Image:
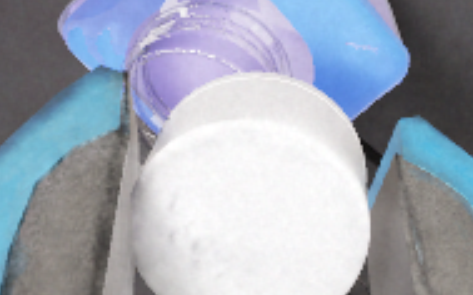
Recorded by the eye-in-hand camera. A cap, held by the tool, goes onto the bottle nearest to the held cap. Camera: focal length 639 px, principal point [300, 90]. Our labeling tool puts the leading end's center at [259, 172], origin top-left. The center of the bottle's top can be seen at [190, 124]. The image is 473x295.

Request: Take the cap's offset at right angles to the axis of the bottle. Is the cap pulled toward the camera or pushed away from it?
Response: pushed
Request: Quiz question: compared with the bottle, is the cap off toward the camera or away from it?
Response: Away from it
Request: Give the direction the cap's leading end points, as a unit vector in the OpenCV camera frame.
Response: [0.02, -0.31, 0.95]
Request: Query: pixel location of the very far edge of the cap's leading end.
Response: [232, 260]
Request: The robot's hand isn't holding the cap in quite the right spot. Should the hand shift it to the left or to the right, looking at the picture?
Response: It should shift it to the left.
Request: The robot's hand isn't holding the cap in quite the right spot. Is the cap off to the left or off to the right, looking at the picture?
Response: It's off to the right.
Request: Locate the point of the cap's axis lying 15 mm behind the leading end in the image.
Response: [251, 210]
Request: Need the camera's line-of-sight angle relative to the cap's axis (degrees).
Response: 25.6
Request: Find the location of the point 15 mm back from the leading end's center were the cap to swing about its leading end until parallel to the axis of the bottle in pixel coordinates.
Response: [251, 219]
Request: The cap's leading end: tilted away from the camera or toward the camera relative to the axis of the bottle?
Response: Away
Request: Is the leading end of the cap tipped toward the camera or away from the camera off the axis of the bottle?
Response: Away
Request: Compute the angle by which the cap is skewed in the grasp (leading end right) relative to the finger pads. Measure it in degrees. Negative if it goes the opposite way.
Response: 5.4
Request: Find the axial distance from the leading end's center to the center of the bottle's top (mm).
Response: 8.8
